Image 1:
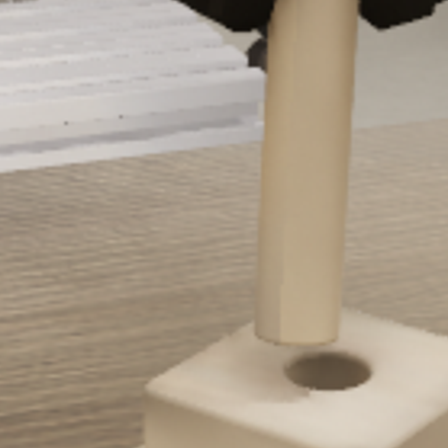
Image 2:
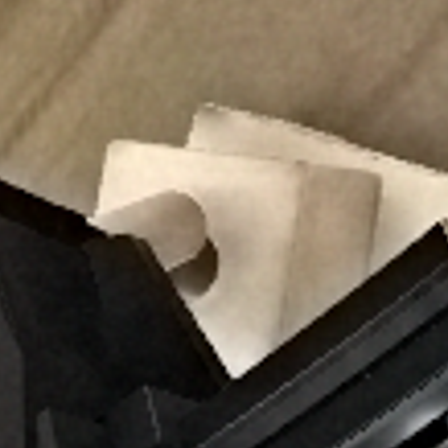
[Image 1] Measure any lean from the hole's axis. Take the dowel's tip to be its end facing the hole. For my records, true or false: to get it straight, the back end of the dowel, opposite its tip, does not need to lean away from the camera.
True

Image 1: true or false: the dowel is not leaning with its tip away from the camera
true

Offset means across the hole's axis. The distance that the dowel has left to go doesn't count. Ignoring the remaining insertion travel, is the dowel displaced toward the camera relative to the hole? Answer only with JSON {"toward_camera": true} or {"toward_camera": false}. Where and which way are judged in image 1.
{"toward_camera": true}

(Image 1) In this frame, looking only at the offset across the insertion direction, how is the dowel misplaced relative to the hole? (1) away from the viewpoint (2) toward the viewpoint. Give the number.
2

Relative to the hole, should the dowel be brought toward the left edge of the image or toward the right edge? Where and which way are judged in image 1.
It should be brought toward the right edge.

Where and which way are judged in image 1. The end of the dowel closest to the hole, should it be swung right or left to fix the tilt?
It should be swung right.

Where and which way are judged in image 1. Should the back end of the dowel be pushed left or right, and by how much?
Left, 2°

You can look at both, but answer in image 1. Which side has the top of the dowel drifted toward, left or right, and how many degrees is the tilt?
Right, 2°
